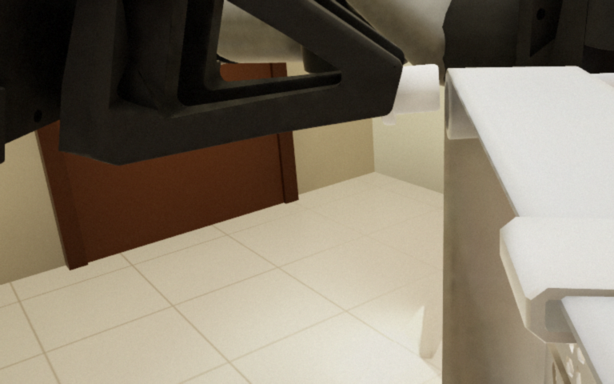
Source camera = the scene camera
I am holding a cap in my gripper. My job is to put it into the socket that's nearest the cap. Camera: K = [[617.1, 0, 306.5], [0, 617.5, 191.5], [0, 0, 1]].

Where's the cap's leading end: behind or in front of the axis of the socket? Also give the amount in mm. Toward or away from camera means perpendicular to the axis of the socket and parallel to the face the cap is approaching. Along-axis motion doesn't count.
Unclear from this view: somewhere between 12.0 mm in front and 5.0 mm behind. A closer look or another angle would help.
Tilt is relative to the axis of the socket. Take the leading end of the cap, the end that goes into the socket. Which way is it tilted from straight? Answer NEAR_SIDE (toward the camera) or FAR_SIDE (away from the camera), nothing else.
NEAR_SIDE
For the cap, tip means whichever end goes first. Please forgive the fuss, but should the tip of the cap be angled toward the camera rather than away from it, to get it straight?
No
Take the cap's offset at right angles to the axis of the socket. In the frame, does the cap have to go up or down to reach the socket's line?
It has to go down in the frame.
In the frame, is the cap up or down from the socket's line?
It's up from the line in the frame.
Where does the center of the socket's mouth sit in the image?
[447, 106]
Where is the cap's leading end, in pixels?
[439, 87]
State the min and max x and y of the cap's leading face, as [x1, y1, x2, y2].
[437, 63, 440, 110]
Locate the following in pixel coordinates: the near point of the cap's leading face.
[439, 87]
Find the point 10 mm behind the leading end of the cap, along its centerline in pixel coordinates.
[402, 90]
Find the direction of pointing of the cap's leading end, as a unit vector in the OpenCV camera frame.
[0.98, -0.05, -0.21]
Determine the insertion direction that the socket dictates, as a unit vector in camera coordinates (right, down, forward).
[0.99, -0.03, -0.16]
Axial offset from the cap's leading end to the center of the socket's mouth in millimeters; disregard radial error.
2.2 mm
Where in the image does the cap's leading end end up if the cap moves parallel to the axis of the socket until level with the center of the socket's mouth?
[447, 87]
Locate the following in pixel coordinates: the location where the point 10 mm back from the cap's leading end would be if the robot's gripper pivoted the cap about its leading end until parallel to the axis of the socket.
[402, 89]
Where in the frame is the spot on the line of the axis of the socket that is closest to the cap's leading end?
[439, 106]
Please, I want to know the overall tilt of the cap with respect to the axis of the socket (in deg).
3
